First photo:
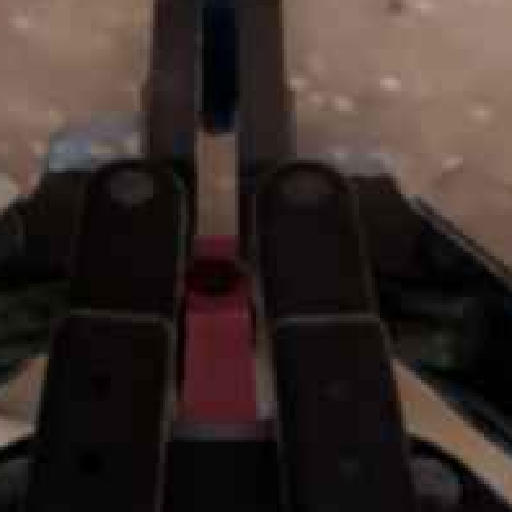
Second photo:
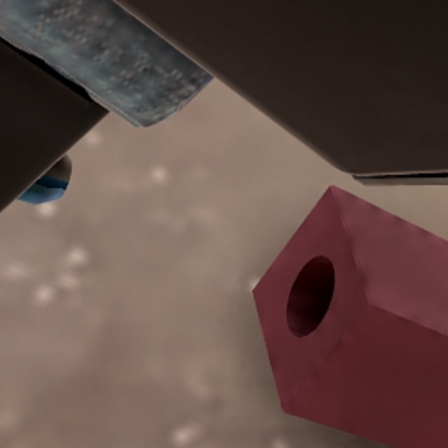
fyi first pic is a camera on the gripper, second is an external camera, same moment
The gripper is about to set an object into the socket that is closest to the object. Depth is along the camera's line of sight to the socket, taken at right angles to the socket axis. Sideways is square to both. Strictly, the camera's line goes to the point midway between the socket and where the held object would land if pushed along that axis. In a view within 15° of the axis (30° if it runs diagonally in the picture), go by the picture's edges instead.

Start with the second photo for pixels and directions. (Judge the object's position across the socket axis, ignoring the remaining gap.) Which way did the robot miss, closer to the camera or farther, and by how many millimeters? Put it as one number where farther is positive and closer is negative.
-1 mm
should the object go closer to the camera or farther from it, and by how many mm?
farther from the camera, 1 mm
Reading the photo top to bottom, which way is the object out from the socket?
Toward the top
